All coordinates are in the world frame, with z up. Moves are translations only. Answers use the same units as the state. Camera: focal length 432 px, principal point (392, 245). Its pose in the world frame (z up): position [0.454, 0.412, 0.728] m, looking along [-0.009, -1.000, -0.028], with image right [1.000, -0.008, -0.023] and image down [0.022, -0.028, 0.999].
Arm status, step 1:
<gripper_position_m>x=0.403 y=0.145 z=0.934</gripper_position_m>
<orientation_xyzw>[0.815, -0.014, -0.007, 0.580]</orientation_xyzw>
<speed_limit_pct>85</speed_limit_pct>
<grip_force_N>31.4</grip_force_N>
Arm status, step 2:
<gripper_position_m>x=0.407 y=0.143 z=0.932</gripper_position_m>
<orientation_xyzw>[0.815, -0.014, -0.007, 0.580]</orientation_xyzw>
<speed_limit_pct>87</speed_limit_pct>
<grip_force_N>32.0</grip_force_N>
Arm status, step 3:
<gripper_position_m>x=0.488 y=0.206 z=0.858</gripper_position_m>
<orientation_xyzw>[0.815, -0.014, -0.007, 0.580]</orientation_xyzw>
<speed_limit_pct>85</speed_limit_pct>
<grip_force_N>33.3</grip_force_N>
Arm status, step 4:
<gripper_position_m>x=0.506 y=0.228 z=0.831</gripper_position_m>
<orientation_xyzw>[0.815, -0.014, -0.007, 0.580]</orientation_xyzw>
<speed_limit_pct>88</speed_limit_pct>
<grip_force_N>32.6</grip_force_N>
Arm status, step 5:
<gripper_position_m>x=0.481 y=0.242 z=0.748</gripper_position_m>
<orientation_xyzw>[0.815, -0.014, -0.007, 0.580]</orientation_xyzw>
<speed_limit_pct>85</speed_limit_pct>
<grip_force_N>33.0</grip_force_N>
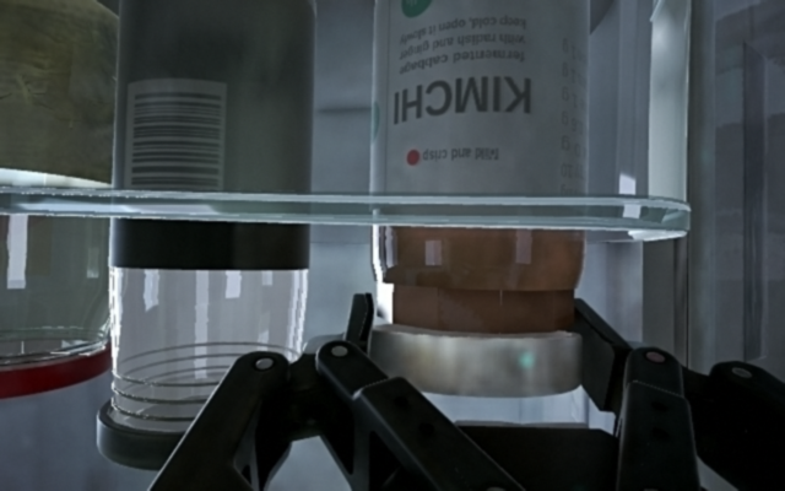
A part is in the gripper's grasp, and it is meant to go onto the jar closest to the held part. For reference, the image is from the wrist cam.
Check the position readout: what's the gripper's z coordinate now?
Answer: 0.748
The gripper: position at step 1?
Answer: x=0.403 y=0.145 z=0.934
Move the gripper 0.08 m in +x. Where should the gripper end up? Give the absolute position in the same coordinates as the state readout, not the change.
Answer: x=0.561 y=0.242 z=0.748
